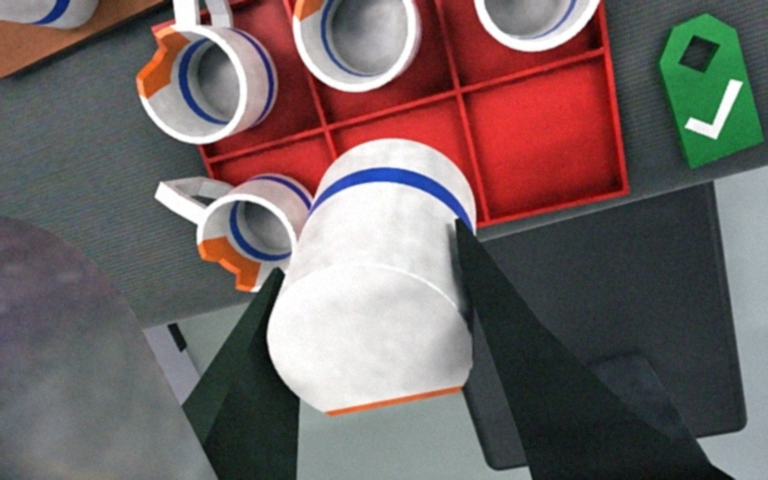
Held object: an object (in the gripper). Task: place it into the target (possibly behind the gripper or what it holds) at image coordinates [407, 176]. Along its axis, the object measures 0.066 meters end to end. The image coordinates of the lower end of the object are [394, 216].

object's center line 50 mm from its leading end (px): [377, 308]

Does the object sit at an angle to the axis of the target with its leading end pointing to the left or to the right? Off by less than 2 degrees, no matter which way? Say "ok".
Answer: ok
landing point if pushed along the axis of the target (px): [419, 143]
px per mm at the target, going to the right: 1.7

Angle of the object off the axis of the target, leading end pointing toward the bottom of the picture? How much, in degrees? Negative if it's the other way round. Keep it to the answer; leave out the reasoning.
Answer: -8

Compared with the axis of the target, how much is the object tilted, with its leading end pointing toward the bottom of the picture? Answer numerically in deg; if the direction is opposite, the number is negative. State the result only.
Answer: -8
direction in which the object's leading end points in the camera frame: [0.10, -0.48, 0.87]

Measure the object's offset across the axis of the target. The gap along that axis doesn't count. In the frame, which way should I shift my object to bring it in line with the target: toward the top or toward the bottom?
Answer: bottom

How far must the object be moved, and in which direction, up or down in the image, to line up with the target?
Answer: 19.1 mm down

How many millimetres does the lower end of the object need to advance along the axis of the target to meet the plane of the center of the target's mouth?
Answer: Unclear from nearly end-on: probably 122 to 153 mm. A side view would settle it.
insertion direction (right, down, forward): [0.12, -0.34, 0.93]
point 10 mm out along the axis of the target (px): [406, 180]
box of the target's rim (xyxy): [328, 94, 485, 248]
